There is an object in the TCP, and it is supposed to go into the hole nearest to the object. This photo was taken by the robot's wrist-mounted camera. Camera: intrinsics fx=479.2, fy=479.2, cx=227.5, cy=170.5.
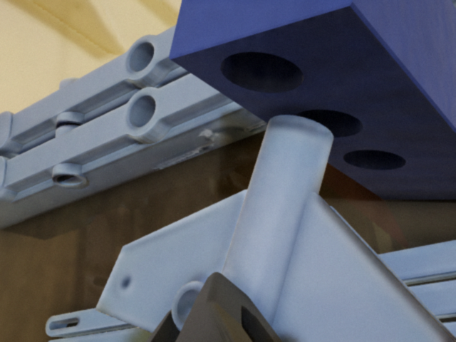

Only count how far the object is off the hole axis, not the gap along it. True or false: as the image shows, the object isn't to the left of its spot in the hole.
False

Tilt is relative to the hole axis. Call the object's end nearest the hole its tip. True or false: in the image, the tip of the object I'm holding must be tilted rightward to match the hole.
False

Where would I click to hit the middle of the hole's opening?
(326, 124)

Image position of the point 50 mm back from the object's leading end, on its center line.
(260, 270)

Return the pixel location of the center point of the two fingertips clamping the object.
(207, 304)

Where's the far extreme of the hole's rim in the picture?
(324, 136)

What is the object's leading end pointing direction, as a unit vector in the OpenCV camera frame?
[0.30, -0.92, 0.25]

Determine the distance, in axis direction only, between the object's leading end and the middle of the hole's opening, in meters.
0.0033 m

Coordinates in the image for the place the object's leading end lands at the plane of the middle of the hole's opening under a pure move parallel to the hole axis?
(302, 120)
